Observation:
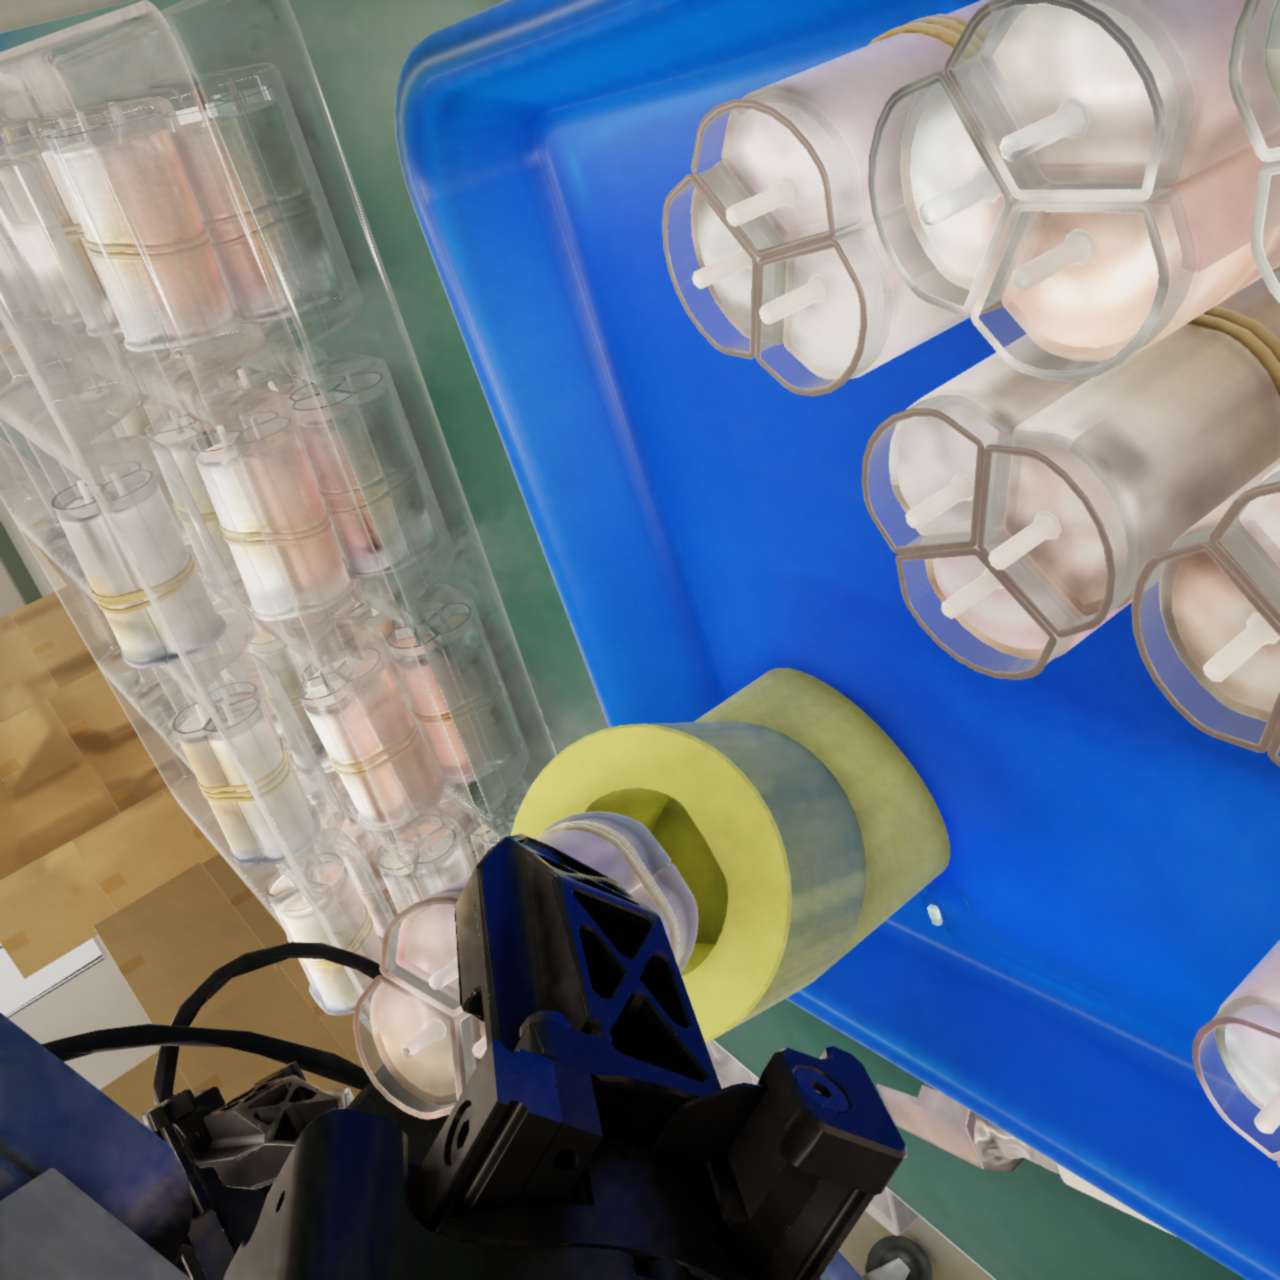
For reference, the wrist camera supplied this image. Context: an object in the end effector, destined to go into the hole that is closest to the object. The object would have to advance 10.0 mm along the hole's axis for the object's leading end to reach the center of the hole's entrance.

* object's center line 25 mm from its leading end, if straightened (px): x=532, y=930
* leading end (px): x=603, y=909
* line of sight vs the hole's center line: 30 deg
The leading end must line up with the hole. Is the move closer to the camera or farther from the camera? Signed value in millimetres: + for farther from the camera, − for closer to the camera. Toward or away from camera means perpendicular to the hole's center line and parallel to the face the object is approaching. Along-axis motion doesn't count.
-3
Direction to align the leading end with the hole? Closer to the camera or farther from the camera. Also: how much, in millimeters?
3 mm closer
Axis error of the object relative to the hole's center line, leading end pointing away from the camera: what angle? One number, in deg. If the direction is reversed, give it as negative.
8
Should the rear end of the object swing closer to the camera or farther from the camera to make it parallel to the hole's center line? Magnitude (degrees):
8 deg farther
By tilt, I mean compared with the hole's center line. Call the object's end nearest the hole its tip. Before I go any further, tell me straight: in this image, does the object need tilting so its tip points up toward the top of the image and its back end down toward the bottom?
No
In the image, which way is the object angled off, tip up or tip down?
Tip up
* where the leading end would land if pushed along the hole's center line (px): x=628, y=902
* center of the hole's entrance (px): x=638, y=886
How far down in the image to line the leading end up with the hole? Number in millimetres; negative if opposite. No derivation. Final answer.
-2
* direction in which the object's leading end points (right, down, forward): [0.31, -0.04, 0.95]
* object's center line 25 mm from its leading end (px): x=554, y=944
